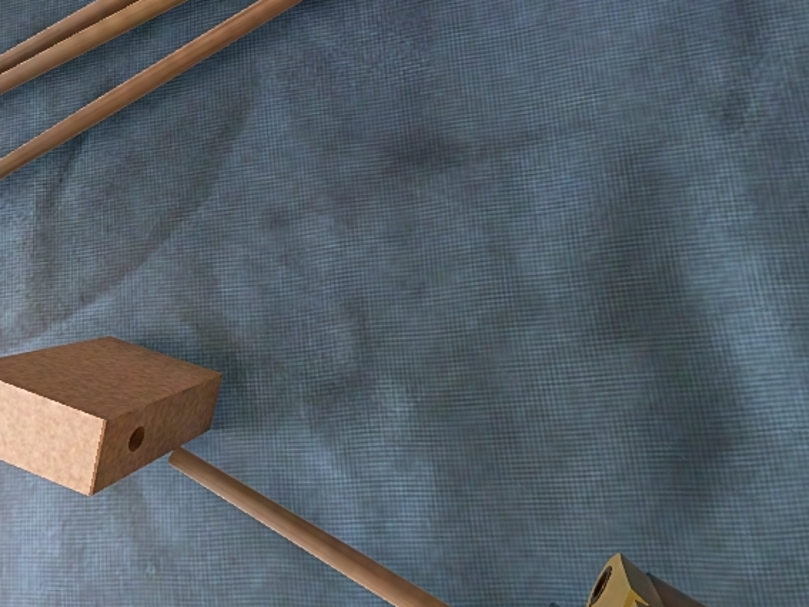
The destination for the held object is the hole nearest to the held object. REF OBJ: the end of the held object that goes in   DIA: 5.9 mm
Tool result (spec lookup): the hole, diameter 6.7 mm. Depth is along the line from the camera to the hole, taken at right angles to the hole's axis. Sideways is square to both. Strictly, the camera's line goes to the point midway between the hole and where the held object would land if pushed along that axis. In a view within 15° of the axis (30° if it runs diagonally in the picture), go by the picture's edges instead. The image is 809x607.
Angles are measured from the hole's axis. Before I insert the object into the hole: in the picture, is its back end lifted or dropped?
Dropped
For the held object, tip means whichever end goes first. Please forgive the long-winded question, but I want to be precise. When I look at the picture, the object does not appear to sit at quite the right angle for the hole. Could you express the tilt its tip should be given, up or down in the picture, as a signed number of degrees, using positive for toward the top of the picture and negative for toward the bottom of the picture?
-9.9°
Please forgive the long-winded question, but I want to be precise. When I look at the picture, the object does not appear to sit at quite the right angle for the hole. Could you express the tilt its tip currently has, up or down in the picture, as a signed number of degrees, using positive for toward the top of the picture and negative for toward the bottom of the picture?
+9.9°
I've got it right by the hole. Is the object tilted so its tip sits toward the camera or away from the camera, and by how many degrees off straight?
Tip toward the camera, 9.3°
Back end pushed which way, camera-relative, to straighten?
Toward the camera.
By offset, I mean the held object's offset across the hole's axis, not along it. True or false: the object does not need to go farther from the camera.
True
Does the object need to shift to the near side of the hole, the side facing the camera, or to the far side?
near
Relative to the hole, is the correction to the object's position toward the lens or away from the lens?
Toward the lens
